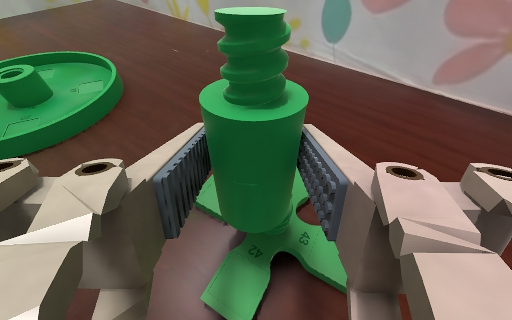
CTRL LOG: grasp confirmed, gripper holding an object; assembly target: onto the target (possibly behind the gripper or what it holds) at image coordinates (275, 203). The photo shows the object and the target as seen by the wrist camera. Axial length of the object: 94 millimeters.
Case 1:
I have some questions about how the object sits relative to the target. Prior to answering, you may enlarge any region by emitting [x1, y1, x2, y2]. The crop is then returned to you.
[110, 80, 320, 290]
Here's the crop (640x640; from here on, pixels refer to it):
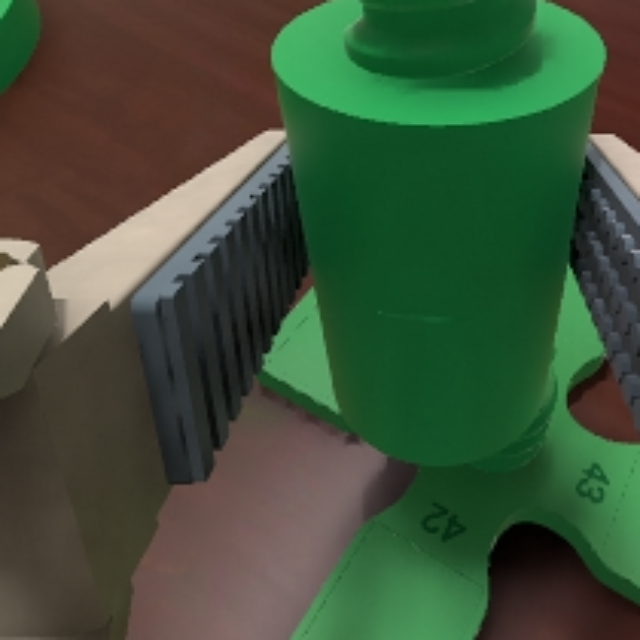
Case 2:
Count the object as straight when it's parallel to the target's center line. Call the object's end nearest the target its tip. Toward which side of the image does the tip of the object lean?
Right
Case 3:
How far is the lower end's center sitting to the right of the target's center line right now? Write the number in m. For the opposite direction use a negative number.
-0.0134
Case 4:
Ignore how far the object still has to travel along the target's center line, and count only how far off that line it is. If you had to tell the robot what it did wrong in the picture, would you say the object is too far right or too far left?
I'd say it's too far left.
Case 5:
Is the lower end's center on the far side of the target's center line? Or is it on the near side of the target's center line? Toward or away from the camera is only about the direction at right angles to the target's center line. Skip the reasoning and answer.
Near side
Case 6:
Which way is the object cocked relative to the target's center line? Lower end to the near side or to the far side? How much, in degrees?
8° to the near side
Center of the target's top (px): (504, 376)
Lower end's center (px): (439, 368)
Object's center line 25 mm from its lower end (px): (439, 277)
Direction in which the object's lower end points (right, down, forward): [0.00, 0.75, 0.66]
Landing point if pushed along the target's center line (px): (438, 395)
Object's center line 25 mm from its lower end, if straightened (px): (441, 294)
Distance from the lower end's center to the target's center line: 0.0149 m
